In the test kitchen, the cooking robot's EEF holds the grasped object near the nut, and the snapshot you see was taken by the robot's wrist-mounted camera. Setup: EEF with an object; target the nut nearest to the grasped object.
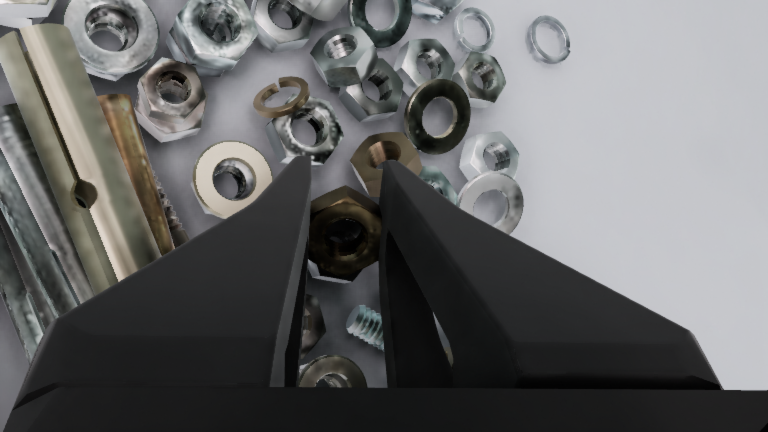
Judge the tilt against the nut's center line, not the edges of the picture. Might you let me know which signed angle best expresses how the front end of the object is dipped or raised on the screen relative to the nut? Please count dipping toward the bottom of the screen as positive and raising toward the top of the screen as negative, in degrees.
-25°
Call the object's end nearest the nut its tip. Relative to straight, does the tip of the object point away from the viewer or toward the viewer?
away
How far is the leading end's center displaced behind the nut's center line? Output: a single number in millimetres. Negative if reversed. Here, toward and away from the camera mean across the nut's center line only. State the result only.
-1
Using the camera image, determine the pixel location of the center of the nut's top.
(341, 248)
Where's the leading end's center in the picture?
(342, 223)
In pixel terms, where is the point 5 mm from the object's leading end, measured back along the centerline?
(344, 234)
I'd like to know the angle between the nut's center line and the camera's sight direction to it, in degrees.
22°
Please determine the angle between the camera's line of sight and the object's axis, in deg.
24°
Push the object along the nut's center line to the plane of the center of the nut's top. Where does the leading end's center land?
(331, 228)
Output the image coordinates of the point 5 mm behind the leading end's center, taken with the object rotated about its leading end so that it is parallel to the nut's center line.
(352, 220)
